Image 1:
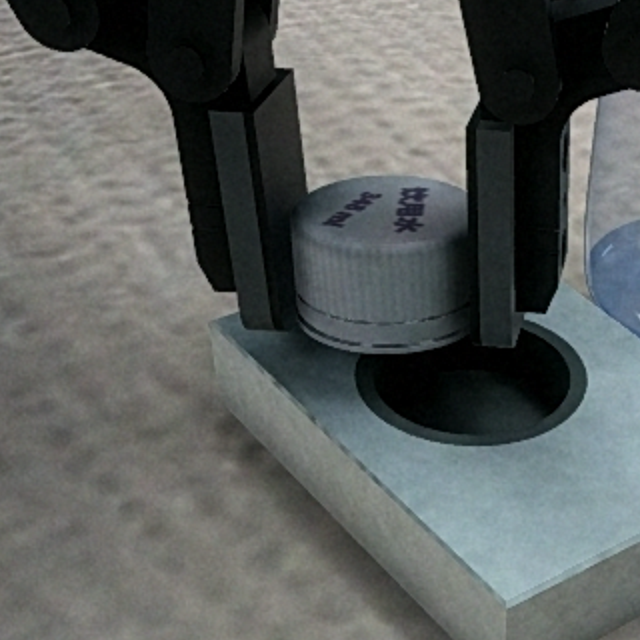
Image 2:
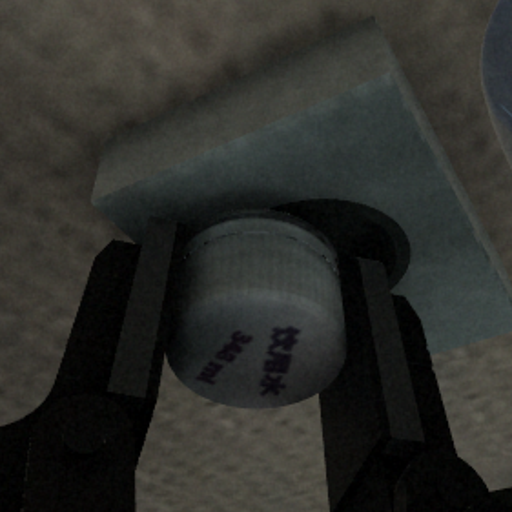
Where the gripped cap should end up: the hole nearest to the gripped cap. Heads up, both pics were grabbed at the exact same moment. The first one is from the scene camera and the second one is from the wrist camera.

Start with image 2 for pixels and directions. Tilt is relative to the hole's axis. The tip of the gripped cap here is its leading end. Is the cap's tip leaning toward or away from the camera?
It's leaning away from the camera.
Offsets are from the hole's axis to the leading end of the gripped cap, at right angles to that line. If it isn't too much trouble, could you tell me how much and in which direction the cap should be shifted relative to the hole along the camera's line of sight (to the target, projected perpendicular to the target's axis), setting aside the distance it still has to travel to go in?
9 mm away from the camera
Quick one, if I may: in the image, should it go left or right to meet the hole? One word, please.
right
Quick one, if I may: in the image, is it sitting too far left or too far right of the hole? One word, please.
left
